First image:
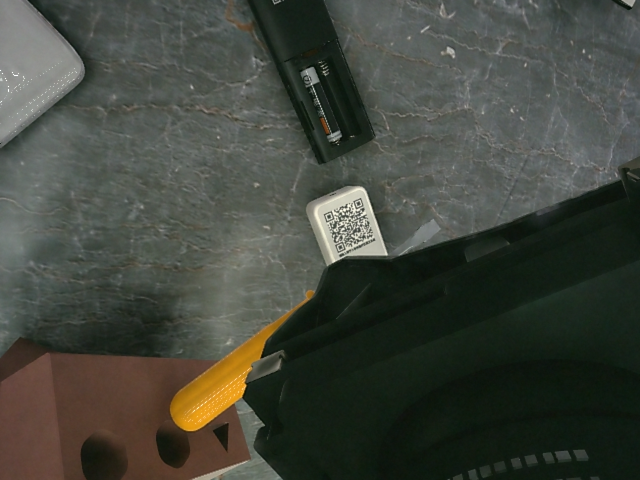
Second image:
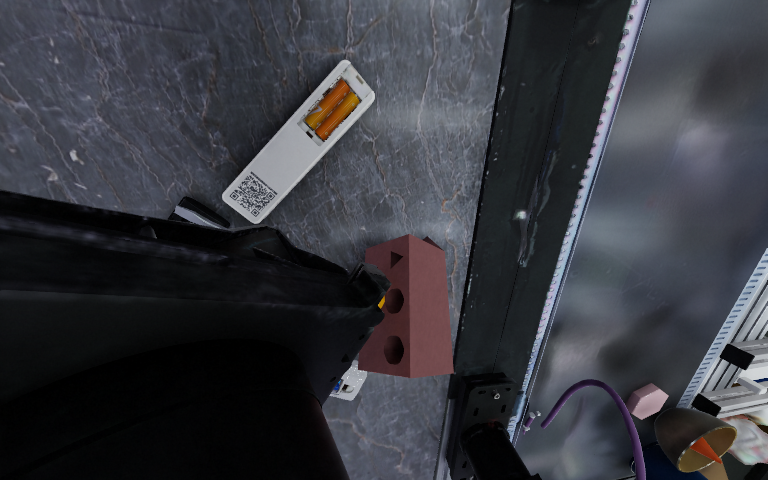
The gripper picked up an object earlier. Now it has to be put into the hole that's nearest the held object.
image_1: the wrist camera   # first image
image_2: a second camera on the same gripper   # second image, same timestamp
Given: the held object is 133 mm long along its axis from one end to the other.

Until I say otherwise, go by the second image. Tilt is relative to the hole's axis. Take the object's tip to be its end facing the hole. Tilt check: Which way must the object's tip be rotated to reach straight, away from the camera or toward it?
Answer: The tip must be rotated 16° away from the camera.

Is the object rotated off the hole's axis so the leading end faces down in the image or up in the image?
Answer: down

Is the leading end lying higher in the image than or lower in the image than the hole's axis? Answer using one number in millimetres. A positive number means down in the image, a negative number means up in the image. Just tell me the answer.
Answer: 3.1

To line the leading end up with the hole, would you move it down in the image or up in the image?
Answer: up

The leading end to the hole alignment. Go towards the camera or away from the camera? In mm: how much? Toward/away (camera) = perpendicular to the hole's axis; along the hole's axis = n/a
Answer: towards, 6.9 mm

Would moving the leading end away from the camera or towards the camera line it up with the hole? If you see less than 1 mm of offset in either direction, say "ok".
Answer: towards
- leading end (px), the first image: [175, 419]
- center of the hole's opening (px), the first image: [173, 443]
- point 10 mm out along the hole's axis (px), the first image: [193, 433]
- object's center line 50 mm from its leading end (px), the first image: [280, 341]
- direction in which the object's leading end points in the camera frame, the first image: [-0.80, 0.58, -0.13]
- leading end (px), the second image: [381, 303]
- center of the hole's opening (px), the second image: [394, 300]
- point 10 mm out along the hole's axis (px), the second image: [384, 298]
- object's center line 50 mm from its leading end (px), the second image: [319, 274]
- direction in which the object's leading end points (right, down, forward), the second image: [0.81, 0.47, 0.36]
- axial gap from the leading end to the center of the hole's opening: 4.9 mm
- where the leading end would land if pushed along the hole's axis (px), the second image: [386, 303]
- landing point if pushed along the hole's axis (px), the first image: [166, 424]

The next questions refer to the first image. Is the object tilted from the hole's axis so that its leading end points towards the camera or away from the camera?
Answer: towards

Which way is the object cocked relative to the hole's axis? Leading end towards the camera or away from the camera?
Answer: towards
